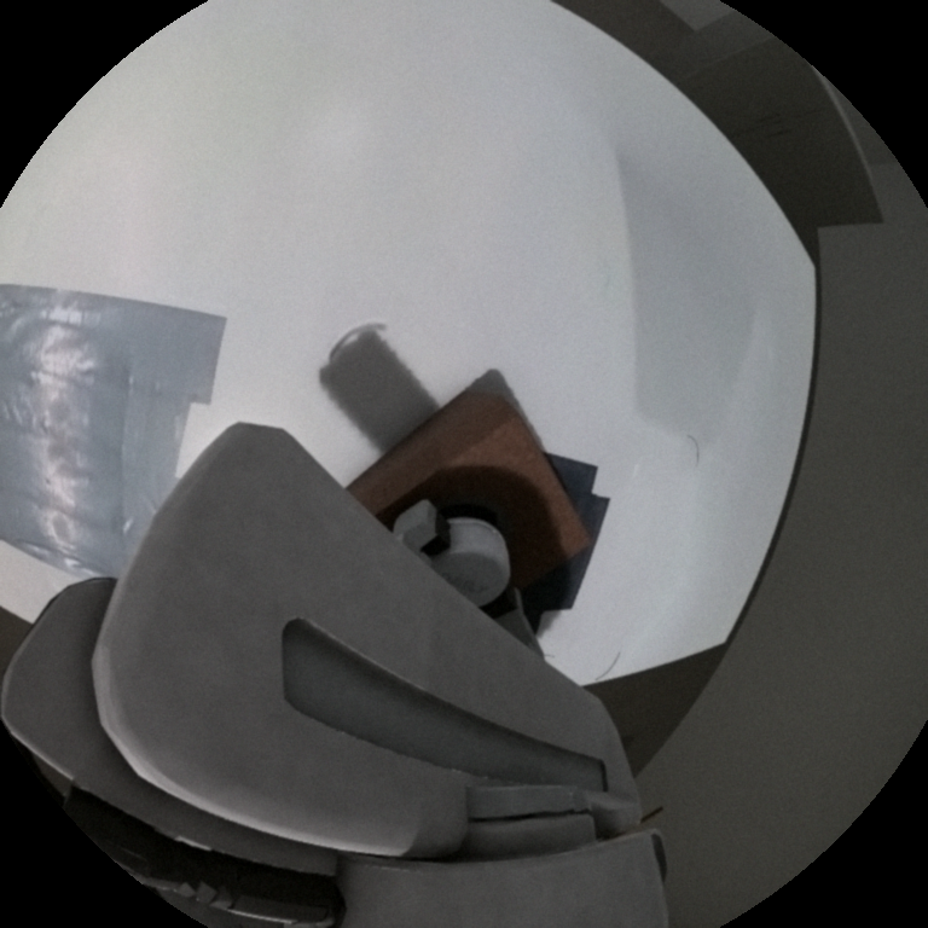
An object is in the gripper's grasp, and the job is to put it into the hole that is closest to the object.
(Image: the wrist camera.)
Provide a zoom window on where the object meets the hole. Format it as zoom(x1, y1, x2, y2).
zoom(350, 450, 520, 620)
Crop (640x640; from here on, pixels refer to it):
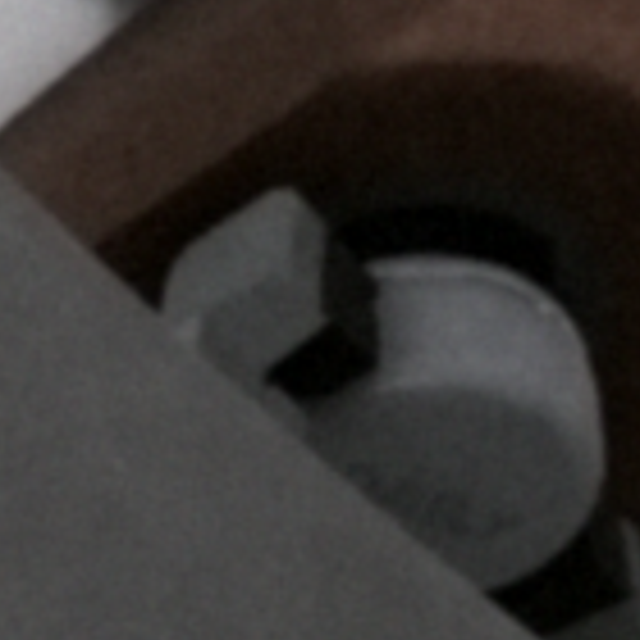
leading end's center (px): (419, 389)
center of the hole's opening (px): (407, 350)
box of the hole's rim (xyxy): [226, 204, 579, 474]
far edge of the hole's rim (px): (447, 461)
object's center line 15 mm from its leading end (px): (429, 475)
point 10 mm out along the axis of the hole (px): (426, 404)
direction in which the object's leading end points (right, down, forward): [-0.08, -0.45, 0.89]
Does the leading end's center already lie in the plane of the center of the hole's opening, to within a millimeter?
no
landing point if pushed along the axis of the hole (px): (401, 339)
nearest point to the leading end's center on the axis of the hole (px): (425, 400)
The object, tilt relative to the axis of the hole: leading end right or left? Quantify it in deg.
right, 8.3°
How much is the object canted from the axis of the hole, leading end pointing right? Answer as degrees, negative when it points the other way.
8.3
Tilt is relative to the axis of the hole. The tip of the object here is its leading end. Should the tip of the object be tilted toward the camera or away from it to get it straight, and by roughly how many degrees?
Toward the camera, 5.9°
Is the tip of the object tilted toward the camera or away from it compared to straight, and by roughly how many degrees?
Away from the camera, 5.9°
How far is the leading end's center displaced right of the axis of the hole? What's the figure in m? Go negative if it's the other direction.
0.000
